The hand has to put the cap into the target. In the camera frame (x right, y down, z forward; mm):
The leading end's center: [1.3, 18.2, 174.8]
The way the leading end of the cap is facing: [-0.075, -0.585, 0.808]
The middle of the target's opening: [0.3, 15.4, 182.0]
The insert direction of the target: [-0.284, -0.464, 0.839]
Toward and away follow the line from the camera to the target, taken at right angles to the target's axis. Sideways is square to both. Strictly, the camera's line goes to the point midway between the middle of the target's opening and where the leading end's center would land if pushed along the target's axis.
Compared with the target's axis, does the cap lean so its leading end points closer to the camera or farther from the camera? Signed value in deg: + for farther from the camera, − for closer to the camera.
-2
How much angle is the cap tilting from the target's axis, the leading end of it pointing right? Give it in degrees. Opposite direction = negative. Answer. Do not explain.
14
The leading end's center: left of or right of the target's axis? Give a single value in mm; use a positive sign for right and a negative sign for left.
-0.7
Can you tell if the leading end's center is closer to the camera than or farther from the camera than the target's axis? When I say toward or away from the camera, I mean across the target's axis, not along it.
closer
